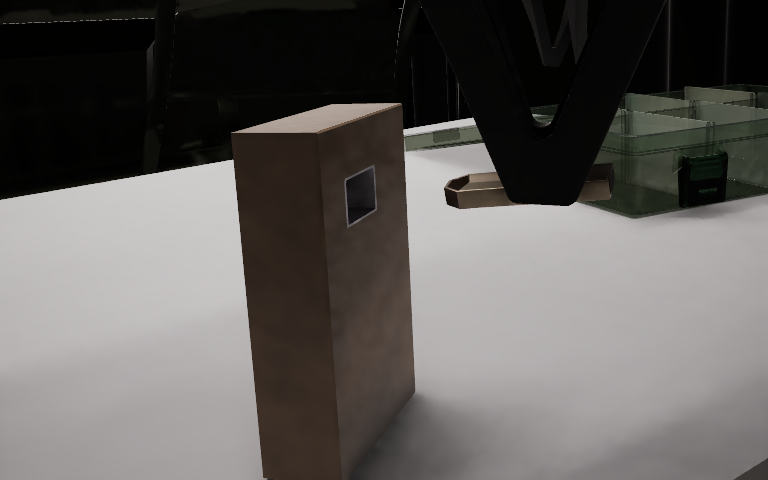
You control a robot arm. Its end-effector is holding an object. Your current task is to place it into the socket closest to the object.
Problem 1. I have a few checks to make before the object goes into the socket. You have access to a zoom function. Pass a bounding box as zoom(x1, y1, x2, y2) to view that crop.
zoom(210, 0, 610, 400)
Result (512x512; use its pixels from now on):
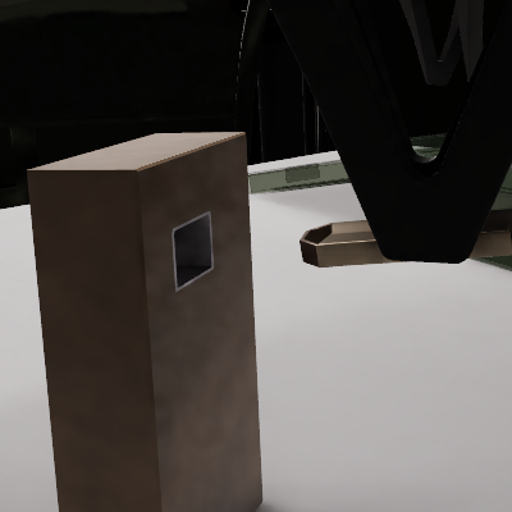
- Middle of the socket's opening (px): (193, 250)
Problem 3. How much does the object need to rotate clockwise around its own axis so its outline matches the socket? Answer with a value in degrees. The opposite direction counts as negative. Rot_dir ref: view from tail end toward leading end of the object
9
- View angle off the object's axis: 74°
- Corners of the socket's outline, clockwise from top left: (173, 231), (209, 213), (212, 267), (177, 288)
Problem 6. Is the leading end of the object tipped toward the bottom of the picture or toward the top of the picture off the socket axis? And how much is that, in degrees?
Down, 5°
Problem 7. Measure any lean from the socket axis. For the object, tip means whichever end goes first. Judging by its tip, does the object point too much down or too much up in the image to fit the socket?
down
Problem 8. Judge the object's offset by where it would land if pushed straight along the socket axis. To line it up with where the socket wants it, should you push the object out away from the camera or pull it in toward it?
Pull in
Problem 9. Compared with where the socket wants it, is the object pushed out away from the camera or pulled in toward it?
Pushed out
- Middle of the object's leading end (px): (304, 246)
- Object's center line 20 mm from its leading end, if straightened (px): (413, 248)
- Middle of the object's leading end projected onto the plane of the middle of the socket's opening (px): (204, 244)
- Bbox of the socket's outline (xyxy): [173, 213, 212, 288]
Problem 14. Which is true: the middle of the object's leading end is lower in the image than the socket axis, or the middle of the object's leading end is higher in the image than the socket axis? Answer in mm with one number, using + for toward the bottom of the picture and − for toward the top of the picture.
-1.1
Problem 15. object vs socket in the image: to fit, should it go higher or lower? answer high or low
low
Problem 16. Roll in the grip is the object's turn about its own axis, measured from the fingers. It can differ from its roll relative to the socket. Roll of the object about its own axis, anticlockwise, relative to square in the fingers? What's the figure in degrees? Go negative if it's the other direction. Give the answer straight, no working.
8
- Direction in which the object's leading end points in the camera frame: [-0.93, 0.05, 0.35]
